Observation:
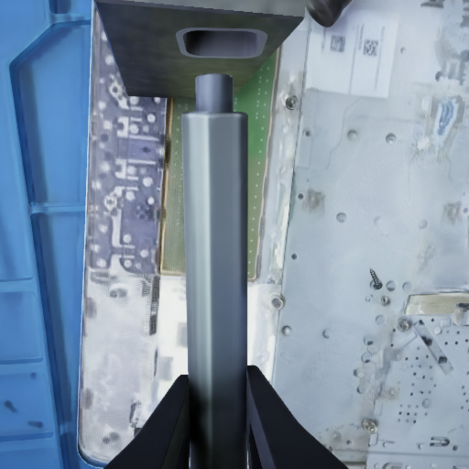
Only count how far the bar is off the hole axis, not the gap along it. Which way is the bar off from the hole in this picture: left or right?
left

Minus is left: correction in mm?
1.8 mm
